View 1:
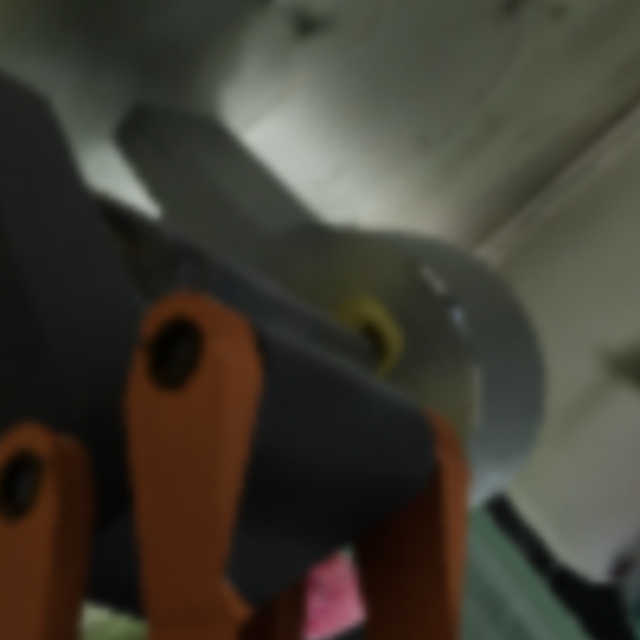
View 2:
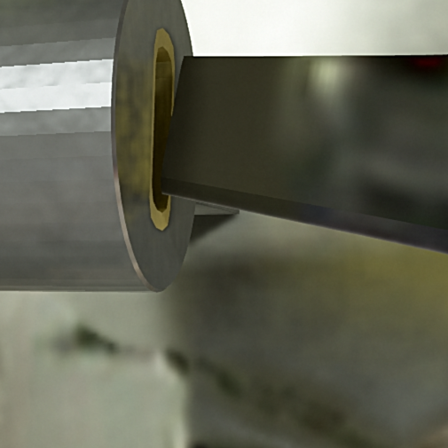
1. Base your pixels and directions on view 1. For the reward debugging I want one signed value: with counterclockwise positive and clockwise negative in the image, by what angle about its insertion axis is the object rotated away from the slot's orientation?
-15°

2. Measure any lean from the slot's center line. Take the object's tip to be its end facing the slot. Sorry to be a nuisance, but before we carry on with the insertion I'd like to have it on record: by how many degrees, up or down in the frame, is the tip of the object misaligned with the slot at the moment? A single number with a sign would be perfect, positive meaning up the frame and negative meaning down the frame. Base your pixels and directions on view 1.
-11°

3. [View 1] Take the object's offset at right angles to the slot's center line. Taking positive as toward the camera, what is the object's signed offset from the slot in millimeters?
-0.8 mm

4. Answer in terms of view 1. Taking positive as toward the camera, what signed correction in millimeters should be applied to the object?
+0.8 mm

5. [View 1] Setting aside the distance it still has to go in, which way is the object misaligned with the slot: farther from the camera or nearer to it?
Farther
